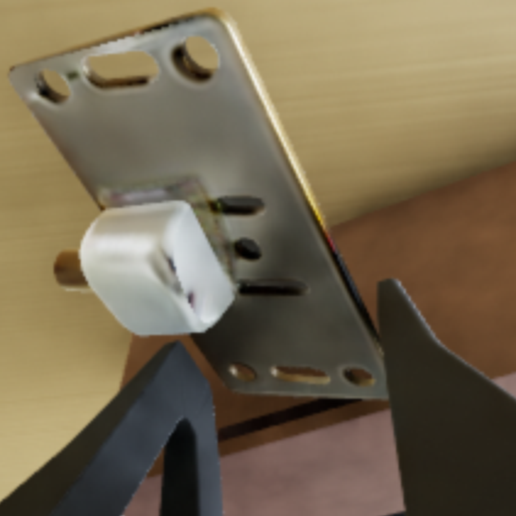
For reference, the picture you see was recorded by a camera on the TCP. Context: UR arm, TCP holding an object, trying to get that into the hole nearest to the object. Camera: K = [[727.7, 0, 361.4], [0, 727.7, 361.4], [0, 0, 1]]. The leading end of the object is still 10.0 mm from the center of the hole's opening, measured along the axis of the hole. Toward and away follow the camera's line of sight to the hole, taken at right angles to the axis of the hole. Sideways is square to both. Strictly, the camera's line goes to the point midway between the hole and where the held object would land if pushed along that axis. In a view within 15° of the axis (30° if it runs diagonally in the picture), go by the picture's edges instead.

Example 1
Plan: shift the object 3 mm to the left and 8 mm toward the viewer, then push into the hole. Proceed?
No. That move goes the wrong way. Tilt the object's tail end 4° to the left, pivoting on its leading end. Roll it 21° anticlockwise, as seen from its tail end. Shift the object 3 mm to the left and 8 mm away from the viewer. Then push it straight in.
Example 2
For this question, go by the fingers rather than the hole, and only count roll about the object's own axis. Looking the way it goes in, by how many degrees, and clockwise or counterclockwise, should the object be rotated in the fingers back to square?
It should be rotated 23° counterclockwise back to square.
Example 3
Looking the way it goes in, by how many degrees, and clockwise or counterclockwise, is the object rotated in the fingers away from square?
It's rotated 23° clockwise away from square.
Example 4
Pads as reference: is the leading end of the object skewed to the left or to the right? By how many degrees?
right, 1°
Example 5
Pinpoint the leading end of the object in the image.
(311, 395)
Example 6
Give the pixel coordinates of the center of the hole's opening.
(302, 410)
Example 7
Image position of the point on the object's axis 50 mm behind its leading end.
(191, 185)
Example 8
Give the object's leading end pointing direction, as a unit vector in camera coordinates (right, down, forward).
[0.30, 0.65, 0.70]
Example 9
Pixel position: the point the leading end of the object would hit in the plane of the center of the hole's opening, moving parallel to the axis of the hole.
(332, 424)
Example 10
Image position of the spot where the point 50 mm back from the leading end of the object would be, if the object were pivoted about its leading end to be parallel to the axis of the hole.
(170, 197)
